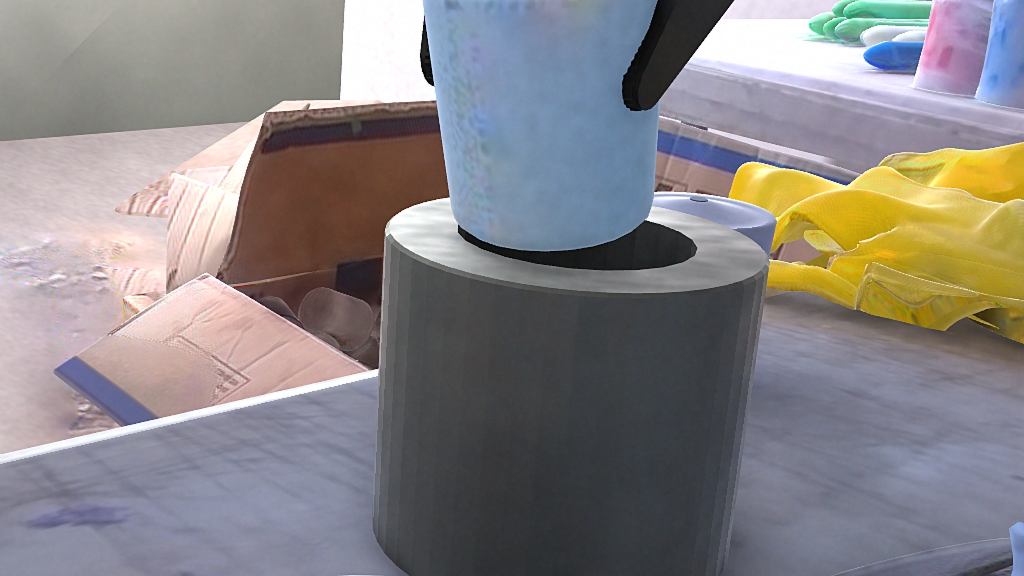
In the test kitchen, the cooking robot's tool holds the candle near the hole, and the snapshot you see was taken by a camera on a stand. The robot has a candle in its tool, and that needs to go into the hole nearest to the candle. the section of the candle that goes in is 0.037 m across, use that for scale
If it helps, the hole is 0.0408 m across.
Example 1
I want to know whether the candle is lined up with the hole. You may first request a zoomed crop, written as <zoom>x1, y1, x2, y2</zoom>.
<zoom>170, 0, 670, 500</zoom>
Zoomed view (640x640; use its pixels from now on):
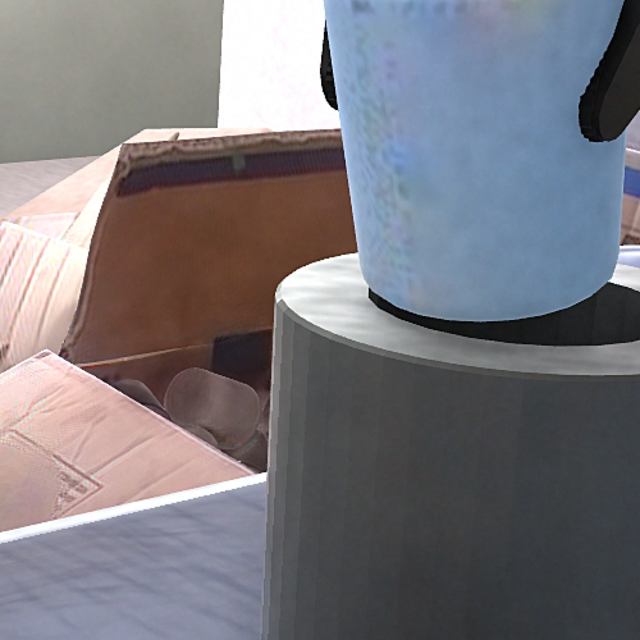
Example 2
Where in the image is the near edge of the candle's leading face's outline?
(486, 326)
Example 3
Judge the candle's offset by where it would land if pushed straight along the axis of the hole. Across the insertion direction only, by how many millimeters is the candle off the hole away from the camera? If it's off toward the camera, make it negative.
-2.8 mm
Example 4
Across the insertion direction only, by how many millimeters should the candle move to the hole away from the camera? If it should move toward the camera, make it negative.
+2.8 mm
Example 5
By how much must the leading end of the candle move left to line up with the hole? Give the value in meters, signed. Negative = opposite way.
-0.0045
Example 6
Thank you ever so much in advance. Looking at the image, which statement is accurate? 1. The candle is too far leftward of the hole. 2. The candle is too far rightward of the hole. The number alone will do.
1
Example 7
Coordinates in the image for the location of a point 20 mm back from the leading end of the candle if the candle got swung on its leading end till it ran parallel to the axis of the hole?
(502, 122)
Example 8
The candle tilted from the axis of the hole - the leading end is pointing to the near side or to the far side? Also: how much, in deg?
9.1° to the far side
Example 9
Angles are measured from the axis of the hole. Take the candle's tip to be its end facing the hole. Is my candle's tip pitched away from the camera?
Yes.
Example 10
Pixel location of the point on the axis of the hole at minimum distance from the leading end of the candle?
(523, 272)
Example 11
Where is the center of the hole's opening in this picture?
(520, 302)
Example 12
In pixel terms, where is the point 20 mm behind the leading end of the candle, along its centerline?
(484, 127)
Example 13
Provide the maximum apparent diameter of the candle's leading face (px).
253
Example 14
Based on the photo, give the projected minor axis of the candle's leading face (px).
96
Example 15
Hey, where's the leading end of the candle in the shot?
(489, 274)
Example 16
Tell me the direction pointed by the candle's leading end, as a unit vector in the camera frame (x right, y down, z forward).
[0.05, 0.90, 0.43]
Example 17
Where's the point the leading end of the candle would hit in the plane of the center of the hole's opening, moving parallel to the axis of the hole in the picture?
(486, 304)
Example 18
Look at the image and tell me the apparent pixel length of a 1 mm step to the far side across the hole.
1.9
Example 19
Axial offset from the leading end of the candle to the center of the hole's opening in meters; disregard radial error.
0.0041 m
